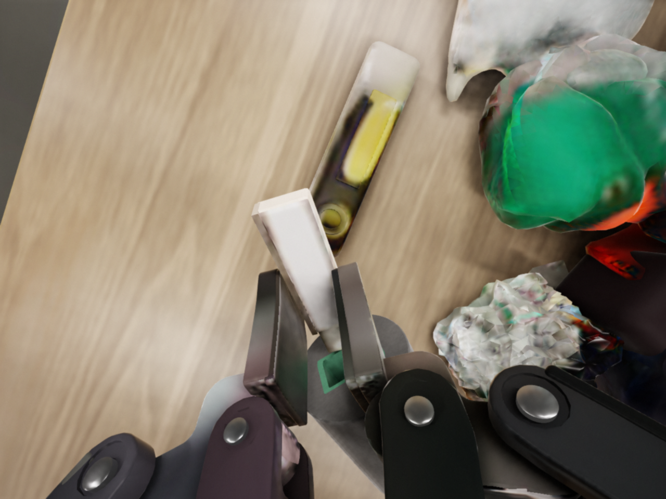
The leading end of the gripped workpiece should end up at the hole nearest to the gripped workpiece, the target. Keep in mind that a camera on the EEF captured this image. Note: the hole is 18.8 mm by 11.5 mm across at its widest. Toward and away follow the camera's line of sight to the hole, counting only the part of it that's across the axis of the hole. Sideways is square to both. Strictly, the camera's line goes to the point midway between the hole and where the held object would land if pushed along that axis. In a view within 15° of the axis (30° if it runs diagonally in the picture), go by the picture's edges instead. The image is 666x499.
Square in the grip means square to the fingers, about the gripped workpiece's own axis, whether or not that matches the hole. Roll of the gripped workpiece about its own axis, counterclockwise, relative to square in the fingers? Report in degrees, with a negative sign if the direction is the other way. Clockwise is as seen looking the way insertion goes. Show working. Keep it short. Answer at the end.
Across its leading end, its midline runs from (328, 348) to (359, 340)
Square in the fingers, that would run from (328, 348) to (359, 340)
So it's rolled about 0°
Answer: 0
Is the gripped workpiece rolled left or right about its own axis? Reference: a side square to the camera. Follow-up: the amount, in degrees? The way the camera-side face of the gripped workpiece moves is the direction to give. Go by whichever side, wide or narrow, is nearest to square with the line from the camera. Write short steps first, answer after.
Across its leading end, its midline runs from (328, 348) to (359, 340)
Square to the camera, that would run from (328, 351) to (358, 337)
So it's rolled about 13° left
Answer: left, 13 degrees
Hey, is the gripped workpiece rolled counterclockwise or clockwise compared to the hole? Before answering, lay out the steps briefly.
Across its leading end, its midline runs from (328, 348) to (359, 340)
Matched to the hole, that would run from (328, 350) to (358, 337)
So it's rolled about 12° clockwise
Answer: clockwise
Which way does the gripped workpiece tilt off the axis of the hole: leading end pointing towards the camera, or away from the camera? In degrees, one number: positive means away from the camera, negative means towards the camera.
9
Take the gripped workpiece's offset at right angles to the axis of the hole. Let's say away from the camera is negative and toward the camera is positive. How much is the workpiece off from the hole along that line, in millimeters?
-6.4 mm
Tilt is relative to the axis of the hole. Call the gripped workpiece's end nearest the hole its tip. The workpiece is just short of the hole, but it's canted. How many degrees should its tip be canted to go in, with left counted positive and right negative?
-7°
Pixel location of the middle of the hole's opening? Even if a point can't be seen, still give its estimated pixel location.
(349, 360)
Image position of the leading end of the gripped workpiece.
(343, 344)
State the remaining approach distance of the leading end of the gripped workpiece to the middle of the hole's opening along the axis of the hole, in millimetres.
1.2 mm
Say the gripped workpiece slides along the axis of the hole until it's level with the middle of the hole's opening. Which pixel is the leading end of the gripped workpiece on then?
(345, 346)
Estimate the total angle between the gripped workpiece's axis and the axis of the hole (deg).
11 degrees
